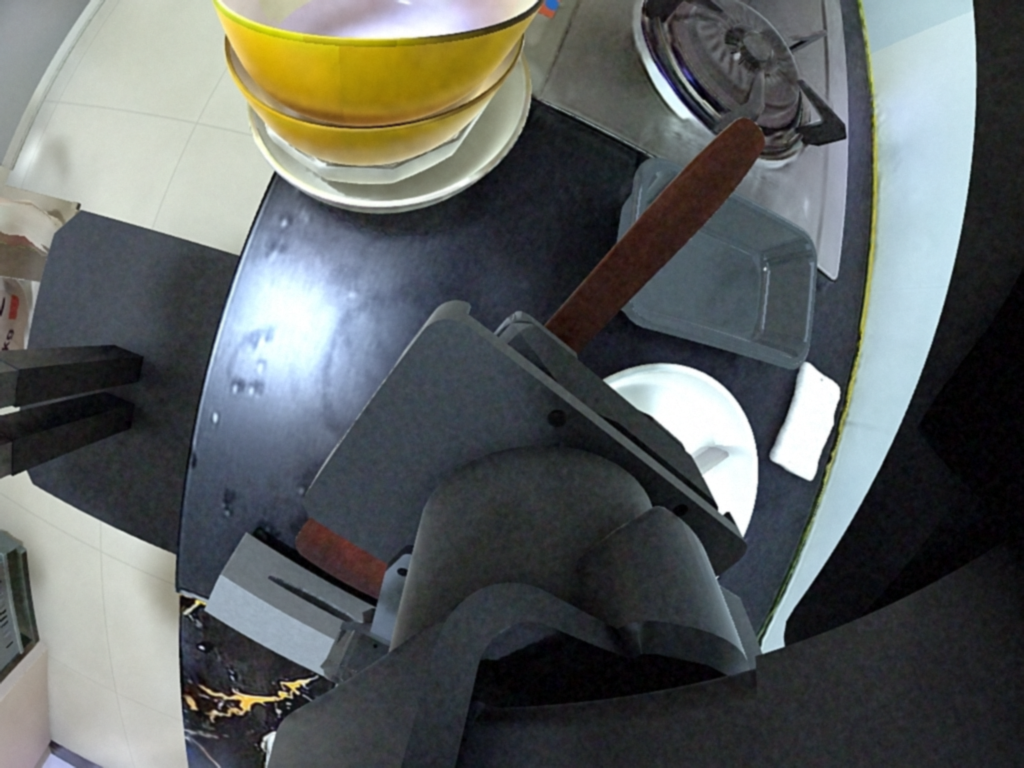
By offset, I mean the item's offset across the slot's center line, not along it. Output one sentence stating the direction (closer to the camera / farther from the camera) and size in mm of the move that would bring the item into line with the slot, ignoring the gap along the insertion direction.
Move it 8.8 mm closer to the camera.
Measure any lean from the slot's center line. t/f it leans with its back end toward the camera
true
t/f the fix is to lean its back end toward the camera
false
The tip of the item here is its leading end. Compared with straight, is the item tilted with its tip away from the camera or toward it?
It's tilted with its tip away from the camera.
